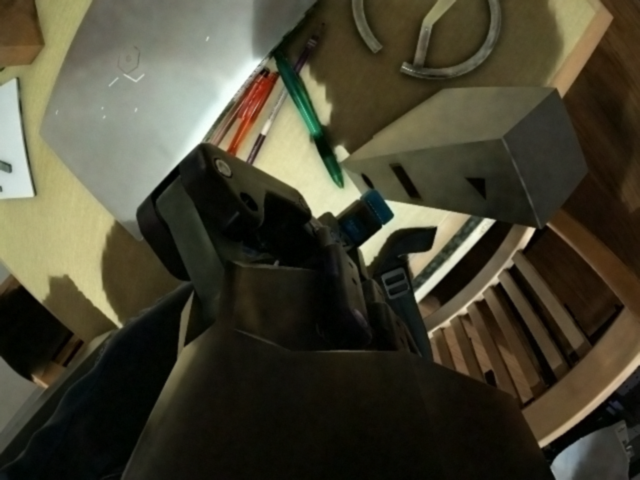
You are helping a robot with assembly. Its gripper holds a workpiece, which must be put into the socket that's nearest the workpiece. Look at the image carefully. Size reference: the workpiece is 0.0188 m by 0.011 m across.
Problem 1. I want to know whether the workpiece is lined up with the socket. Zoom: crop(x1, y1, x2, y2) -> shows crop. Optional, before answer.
crop(320, 120, 470, 270)
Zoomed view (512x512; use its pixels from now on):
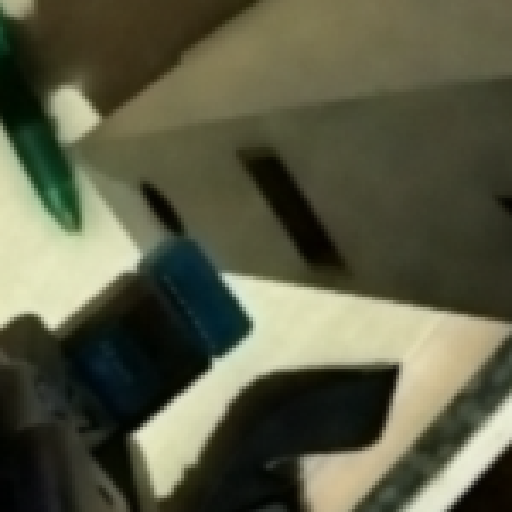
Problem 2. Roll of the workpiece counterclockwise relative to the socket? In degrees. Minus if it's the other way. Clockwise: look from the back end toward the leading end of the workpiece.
1
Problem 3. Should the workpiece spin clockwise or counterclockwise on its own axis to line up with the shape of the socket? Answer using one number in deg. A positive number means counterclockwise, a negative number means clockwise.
-1
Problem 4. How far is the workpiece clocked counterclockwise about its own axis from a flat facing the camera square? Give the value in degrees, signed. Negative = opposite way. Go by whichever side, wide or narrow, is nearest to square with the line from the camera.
-16
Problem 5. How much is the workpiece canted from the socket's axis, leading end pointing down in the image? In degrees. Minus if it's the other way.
-1
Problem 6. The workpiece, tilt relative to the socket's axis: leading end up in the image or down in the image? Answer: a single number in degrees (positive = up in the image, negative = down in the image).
1
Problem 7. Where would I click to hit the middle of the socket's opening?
x=293, y=212
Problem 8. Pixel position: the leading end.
x=215, y=279
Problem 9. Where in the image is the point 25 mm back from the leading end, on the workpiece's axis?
x=95, y=379
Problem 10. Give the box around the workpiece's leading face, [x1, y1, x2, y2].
[170, 232, 260, 328]
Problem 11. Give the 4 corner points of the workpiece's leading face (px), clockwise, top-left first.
x=170, y=232, x=194, y=233, x=260, y=328, x=234, y=322
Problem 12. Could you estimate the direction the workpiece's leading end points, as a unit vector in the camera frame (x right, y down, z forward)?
[0.77, -0.64, 0.04]
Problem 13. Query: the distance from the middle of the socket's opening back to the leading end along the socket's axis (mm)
17.7 mm
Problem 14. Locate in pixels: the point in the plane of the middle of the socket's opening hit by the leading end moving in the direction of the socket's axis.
x=296, y=215
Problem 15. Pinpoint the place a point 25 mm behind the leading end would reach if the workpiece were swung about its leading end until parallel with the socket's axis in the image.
x=93, y=376
